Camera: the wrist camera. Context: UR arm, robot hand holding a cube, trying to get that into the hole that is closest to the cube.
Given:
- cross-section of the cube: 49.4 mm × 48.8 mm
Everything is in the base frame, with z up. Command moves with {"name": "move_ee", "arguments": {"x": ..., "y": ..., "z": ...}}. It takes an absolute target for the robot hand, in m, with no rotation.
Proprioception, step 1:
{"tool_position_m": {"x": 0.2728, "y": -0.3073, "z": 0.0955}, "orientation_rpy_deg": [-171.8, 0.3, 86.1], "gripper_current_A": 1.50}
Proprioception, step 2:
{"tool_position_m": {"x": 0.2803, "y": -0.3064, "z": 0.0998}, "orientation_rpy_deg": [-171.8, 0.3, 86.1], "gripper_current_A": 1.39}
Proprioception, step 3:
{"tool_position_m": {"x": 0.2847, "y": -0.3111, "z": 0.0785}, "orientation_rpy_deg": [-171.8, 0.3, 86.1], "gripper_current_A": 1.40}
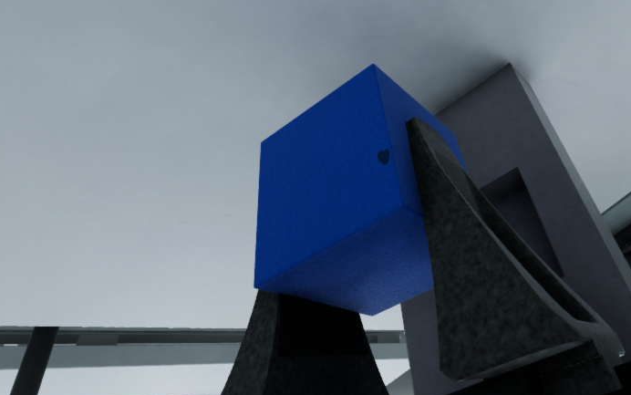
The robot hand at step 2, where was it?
{"x": 0.2803, "y": -0.3064, "z": 0.0998}
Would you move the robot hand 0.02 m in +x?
{"name": "move_ee", "arguments": {"x": 0.3047, "y": -0.3111, "z": 0.0785}}
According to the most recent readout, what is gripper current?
1.40 A
